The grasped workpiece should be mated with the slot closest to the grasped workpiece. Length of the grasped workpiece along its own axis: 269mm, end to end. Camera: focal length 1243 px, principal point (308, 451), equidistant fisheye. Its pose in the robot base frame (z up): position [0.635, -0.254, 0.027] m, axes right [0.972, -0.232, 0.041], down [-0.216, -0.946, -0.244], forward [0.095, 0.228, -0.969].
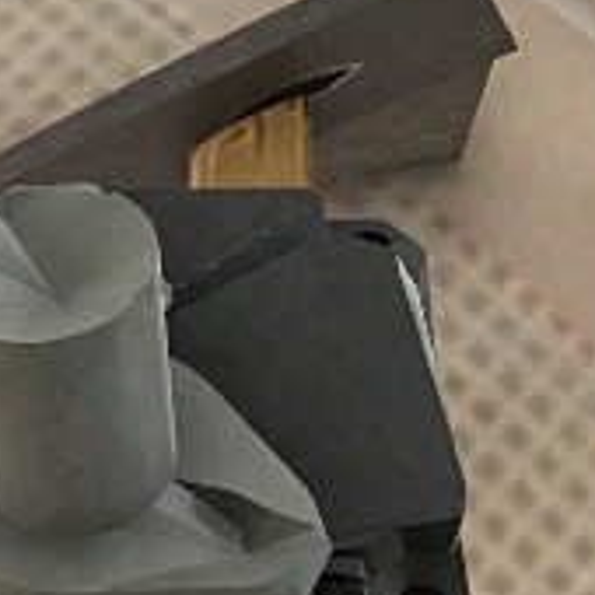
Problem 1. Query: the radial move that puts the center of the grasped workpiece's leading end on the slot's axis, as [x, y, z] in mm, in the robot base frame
[9.7, 0.1, 5.4]
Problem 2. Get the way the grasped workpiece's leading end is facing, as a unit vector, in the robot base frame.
[0.20, 0.88, -0.43]
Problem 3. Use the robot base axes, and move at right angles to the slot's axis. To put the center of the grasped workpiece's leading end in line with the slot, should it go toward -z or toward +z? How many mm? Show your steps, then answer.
Move to the right ≈ 9.5 mm, along [0.97, -0.23, 0.01]
Move further from the camera ≈ -5.7 mm, along [-0.08, -0.38, -0.92]
z: 9.5 × 0.01 + -5.7 × -0.92 = 5.3 mm
=> +z, 5.3 mm
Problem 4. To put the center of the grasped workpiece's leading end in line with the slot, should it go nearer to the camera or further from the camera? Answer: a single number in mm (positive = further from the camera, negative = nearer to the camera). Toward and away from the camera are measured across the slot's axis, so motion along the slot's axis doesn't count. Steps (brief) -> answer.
Leading end at (248, 122), slot at (288, 96)
Gap along the axis ≈ 2.9 mm
Pushed straight in, it lands at (248, 115)
Its miss has a component of 18.9 px further from the camera
Scale that way ≈ 3.29 px/mm
Offset = 18.9 / 3.29 = 5.7 mm
=> -5.7
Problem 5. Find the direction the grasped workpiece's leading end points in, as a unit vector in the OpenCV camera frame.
[-0.03, -0.77, 0.64]
